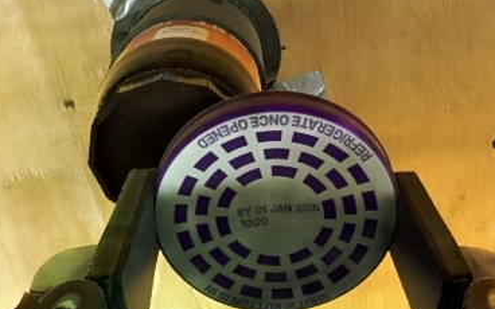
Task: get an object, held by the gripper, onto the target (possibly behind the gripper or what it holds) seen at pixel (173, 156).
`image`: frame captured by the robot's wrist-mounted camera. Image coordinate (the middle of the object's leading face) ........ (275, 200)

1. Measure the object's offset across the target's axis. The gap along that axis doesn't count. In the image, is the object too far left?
No
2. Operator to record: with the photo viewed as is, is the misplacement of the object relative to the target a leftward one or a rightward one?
Rightward
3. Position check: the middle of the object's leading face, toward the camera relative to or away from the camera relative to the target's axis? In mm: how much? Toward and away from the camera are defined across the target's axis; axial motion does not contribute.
toward, 9.1 mm
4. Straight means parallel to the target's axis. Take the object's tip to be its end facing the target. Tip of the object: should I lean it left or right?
Left.
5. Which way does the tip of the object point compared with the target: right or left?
Right
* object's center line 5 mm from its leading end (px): (275, 211)
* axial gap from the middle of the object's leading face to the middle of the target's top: 39.9 mm
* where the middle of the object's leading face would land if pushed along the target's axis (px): (263, 135)
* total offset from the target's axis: 33.5 mm
